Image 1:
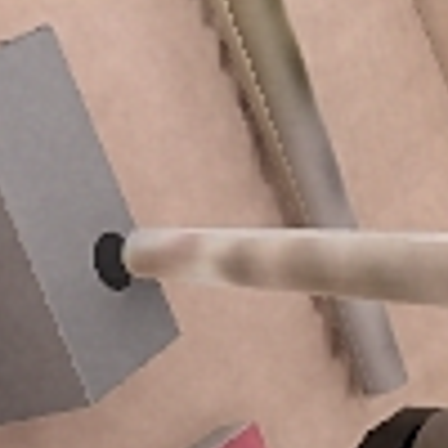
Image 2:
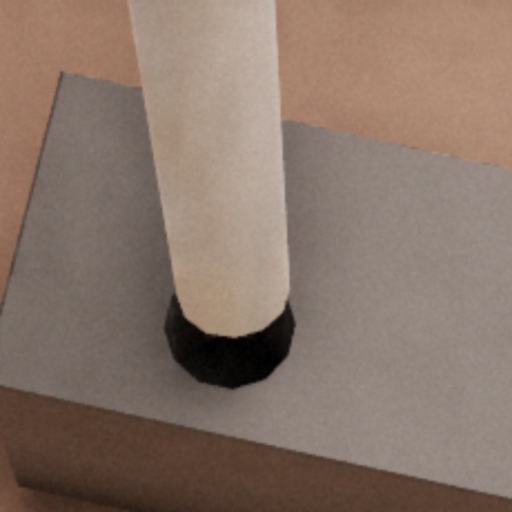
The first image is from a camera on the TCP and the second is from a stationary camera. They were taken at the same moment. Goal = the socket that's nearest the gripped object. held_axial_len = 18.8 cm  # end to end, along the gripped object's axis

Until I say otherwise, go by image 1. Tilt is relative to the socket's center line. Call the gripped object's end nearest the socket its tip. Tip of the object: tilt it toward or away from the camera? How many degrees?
Toward, 15°

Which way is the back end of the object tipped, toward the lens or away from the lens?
Toward the lens

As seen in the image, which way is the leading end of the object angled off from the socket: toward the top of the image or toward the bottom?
top
